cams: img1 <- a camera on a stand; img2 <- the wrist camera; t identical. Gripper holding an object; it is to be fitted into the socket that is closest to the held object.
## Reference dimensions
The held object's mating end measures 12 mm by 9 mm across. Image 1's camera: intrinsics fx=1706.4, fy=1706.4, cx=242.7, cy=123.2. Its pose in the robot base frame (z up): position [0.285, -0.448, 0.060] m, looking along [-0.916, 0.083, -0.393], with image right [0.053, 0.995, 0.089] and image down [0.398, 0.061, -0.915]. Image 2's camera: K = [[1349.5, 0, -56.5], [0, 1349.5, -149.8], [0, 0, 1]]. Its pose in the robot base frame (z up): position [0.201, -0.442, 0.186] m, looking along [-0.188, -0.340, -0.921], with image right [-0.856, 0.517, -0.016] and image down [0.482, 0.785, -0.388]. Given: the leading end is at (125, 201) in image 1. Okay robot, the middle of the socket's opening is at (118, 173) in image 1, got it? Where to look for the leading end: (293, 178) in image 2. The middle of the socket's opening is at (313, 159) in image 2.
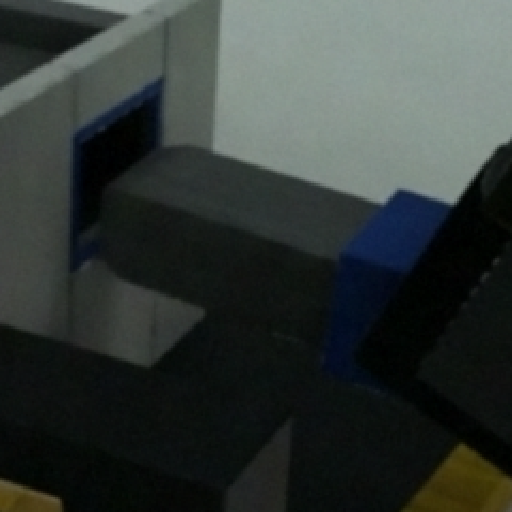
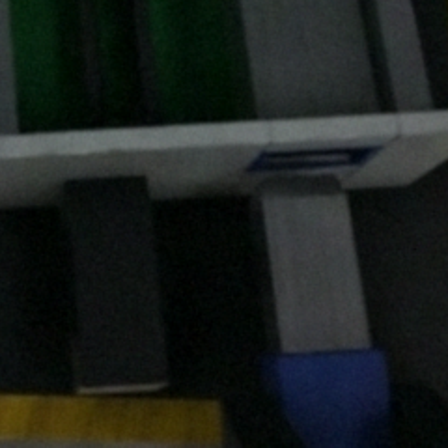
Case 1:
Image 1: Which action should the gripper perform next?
Swing the object's back end 3.5° up in the image and 2.1° closer to the camera, pivoting on its leading end. Shift the object 2.3 mm up in the image and 2.1 mm farther from the camera. Then push it straight in.
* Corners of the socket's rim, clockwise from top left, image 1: (83, 145), (154, 98), (150, 198), (81, 252)
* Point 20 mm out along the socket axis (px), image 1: (318, 223)
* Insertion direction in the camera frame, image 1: [-0.90, -0.21, 0.37]
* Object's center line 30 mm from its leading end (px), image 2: (327, 408)
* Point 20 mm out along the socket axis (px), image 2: (338, 307)
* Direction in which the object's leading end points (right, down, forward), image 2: [-0.06, -0.93, 0.36]
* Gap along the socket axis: 2.4 mm
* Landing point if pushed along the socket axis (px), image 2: (291, 162)
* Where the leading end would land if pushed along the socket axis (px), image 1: (103, 195)
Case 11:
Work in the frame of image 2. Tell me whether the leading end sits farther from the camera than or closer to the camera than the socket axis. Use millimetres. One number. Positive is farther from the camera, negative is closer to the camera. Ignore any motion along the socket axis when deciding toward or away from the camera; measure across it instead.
0.3
